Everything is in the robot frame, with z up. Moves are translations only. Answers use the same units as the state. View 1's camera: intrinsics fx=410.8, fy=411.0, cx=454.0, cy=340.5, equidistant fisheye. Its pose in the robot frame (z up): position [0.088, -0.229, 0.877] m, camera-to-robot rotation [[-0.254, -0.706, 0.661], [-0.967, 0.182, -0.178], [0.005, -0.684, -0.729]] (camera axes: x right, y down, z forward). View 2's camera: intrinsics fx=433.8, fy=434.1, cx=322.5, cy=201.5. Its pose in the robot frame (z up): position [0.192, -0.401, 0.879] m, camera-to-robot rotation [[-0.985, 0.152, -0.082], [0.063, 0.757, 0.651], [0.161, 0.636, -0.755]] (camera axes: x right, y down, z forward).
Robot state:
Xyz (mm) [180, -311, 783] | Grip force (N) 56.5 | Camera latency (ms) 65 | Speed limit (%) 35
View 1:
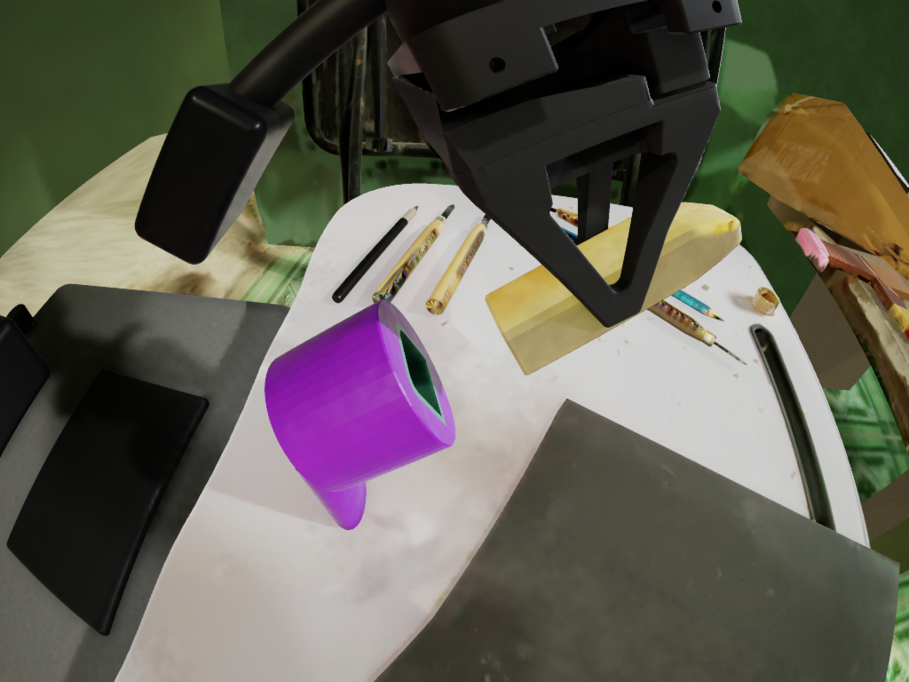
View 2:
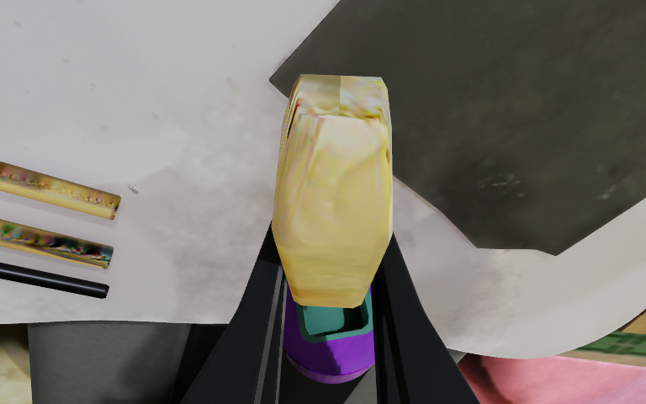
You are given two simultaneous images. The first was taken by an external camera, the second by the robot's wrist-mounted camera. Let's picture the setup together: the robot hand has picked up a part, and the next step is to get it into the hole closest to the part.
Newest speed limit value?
35%

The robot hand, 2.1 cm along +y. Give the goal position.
[180, -290, 783]
